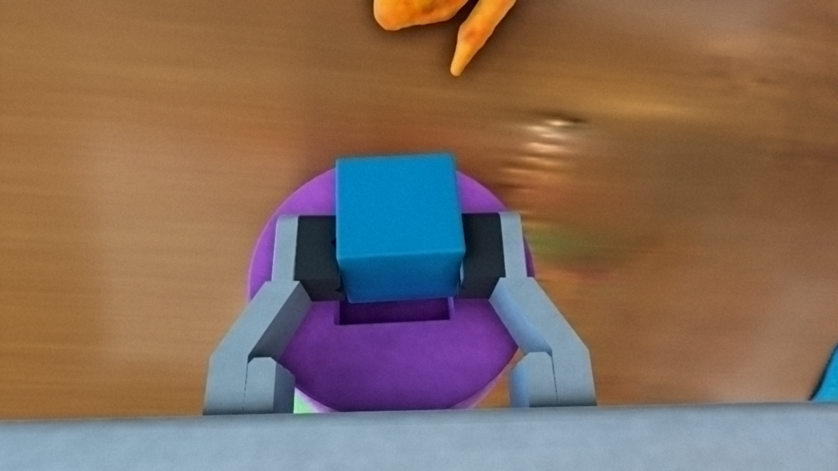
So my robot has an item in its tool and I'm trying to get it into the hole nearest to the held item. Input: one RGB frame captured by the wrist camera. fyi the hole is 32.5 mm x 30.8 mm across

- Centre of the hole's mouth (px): (392, 270)
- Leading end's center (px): (399, 255)
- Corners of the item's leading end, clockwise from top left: (347, 216), (446, 210), (456, 297), (348, 304)
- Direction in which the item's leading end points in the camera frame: [-0.02, 0.46, 0.89]
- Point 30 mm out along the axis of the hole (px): (390, 215)
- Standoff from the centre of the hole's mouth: 3.3 mm
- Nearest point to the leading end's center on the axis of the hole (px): (392, 265)
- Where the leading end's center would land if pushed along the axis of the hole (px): (399, 260)
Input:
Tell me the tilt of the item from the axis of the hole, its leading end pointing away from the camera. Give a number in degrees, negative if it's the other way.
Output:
1
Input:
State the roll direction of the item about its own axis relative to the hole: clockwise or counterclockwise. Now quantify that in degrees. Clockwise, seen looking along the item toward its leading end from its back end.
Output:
Counterclockwise, 1°
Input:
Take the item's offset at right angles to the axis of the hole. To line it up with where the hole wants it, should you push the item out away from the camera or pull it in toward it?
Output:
Pull in
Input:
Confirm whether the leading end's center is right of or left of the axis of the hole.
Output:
Right
